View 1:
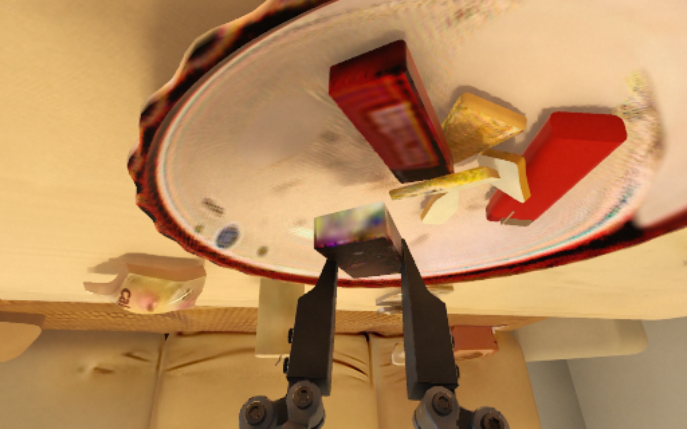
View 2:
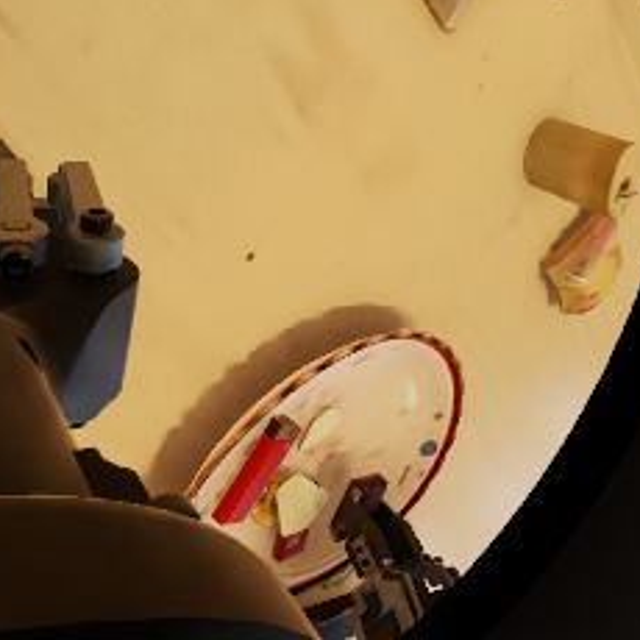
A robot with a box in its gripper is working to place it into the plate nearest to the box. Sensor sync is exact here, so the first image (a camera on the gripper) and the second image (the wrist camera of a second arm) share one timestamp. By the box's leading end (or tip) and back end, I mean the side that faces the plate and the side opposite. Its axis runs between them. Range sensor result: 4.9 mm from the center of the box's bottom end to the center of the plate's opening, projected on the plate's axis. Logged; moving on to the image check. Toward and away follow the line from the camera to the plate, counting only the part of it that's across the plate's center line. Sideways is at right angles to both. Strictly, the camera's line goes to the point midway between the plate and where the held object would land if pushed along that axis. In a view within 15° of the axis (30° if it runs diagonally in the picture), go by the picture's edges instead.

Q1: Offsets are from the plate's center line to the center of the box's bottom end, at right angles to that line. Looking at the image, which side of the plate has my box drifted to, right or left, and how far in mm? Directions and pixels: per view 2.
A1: Right, 6.4 mm
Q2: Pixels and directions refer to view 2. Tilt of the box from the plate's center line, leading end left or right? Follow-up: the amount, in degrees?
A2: 0°
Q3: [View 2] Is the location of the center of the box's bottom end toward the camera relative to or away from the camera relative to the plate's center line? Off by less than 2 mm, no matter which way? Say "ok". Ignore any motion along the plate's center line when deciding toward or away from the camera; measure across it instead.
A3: away
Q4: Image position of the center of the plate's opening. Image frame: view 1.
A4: (430, 226)
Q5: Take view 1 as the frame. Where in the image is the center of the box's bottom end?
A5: (363, 232)
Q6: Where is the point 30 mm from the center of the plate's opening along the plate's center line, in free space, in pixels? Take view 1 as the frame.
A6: (441, 294)
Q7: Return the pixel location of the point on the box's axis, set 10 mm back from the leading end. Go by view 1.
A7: (364, 255)
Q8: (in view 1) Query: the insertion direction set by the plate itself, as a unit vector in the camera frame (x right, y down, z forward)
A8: [-0.04, -0.90, 0.43]
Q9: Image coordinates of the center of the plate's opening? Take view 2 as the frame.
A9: (328, 487)
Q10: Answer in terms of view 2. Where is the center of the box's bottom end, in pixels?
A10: (354, 501)
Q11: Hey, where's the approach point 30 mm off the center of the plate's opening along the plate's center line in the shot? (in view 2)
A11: (351, 515)
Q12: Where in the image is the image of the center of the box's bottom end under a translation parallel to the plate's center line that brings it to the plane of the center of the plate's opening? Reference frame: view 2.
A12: (350, 497)
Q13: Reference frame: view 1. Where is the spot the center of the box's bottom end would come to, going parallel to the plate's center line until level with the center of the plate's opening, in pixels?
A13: (362, 221)
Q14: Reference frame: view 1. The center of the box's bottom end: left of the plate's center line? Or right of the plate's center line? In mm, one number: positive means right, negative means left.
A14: -28.6
